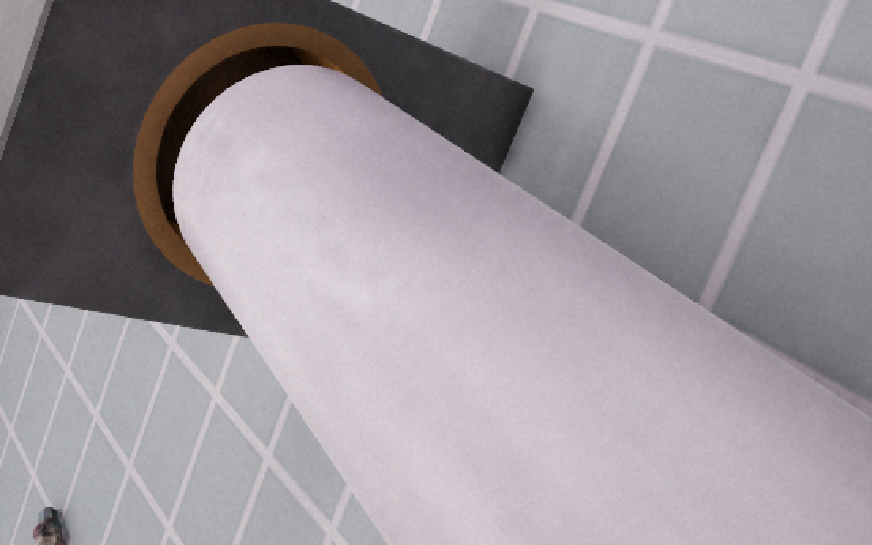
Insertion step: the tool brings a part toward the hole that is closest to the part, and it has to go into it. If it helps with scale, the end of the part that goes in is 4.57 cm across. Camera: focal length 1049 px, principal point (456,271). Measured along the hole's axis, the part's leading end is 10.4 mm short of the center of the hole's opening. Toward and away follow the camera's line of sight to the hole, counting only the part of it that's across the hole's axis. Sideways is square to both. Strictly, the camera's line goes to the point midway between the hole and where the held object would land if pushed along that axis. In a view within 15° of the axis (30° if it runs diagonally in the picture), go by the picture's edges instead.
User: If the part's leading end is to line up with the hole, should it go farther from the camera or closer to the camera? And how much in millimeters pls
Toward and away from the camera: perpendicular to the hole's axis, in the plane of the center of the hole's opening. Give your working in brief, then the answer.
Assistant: Leading end at (290,180), hole at (271,162)
Gap along the axis ≈ 10.4 mm
Pushed straight in, it lands at (268,164)
Its miss has a component of 1.2 px closer to the camera
Scale that way ≈ 4.43 px/mm
Offset = 1.2 / 4.43 = 0.3 mm
=> Farther, 0.3 mm
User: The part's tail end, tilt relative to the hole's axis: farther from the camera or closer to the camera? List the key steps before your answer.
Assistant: If it were straight, the part would be seen about 32° from end-on
It's seen about 27° from end-on
Its tail end leans 32 - 27 = 5° closer to the camera, so its leading end points farther from the camera
=> Closer
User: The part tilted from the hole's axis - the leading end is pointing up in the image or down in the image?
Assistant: Up
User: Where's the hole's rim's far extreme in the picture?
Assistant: (349,217)
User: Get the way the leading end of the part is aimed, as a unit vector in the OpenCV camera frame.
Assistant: [-0.45, -0.39, 0.80]
